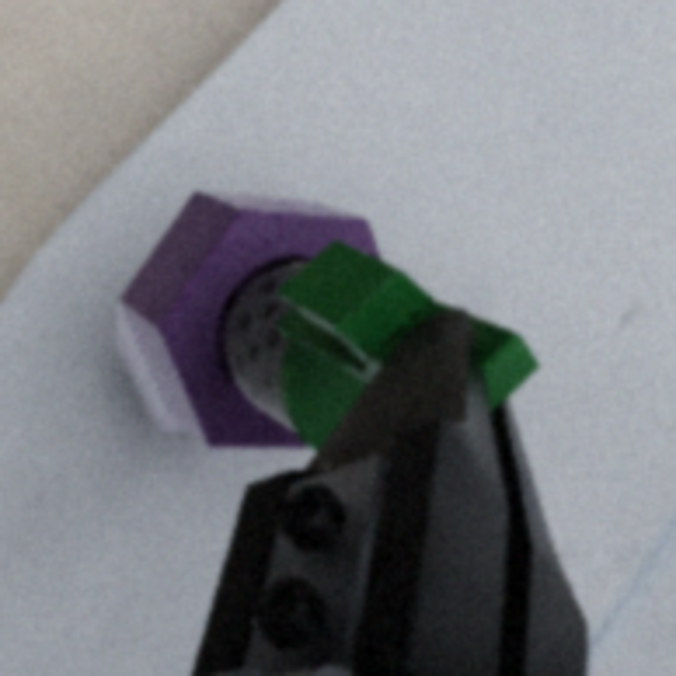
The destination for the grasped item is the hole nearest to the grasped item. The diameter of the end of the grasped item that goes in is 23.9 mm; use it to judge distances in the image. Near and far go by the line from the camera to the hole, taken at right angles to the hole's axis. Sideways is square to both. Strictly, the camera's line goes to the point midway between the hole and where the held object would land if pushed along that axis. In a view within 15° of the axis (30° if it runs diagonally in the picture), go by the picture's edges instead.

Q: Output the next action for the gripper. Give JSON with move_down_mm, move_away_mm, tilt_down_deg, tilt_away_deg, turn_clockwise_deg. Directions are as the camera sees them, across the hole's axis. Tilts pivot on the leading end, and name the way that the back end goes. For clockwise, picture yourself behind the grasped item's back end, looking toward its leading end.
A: {"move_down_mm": 0.1, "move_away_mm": 2.1, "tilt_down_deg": 1, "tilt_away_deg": 0, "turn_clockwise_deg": 0}

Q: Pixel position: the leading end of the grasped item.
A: (286, 331)

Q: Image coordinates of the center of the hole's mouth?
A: (290, 334)

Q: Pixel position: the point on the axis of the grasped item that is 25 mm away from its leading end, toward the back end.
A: (361, 372)

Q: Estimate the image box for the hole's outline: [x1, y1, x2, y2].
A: [215, 255, 361, 411]

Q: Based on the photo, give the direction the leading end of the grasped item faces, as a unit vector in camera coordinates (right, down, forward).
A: [-0.41, -0.25, 0.88]

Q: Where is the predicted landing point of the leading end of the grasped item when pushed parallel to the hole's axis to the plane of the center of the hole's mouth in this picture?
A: (280, 328)

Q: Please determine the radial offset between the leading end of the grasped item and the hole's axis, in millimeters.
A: 2.1
